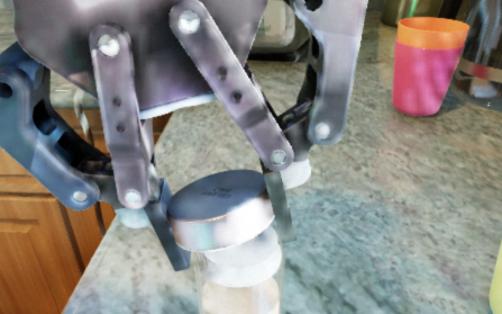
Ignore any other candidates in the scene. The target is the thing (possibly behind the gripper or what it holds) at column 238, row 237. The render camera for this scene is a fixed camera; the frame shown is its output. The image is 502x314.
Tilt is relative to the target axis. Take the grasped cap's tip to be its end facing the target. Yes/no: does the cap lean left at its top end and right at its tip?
yes
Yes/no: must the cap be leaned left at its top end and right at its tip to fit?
no
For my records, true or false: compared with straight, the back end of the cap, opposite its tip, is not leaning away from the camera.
False
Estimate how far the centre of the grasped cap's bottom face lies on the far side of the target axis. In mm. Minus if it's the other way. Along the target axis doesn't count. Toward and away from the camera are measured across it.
-6
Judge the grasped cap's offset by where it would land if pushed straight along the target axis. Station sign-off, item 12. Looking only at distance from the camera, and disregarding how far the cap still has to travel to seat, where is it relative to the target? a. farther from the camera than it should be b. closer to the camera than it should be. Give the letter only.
b
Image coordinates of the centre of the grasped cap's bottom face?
[225, 221]
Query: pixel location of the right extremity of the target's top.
[281, 235]
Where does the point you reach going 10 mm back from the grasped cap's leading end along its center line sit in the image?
[218, 201]
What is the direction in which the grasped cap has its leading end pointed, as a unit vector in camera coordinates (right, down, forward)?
[0.23, 0.87, 0.43]
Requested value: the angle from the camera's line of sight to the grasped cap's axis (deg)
62 degrees
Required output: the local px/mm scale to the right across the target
2.1
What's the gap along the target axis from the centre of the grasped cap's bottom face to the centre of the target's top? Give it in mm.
14 mm
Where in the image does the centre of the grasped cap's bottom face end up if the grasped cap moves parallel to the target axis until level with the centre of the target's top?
[226, 246]
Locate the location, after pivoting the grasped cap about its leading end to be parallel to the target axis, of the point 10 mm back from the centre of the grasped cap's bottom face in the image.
[224, 202]
